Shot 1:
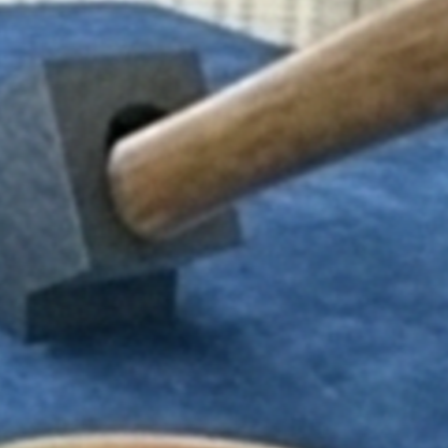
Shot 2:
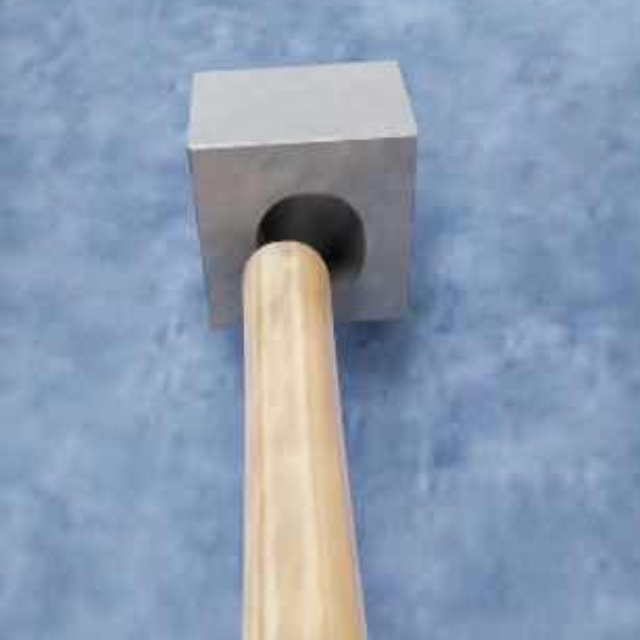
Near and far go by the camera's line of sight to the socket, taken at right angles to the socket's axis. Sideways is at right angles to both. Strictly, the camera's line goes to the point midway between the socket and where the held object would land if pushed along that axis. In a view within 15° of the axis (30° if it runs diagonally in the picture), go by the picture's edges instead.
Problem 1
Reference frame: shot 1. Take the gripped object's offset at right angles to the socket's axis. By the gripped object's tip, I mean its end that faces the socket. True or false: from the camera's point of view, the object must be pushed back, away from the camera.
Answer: True

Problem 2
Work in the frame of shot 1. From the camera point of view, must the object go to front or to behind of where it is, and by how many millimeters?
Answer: To behind, 8 mm

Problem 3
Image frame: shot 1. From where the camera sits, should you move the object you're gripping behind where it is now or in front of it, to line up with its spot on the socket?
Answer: Behind

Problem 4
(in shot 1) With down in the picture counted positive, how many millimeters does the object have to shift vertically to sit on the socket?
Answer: -5 mm

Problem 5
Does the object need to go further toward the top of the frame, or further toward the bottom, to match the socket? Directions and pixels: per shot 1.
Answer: Further toward the top

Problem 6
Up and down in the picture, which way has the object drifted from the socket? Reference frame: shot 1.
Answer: Down
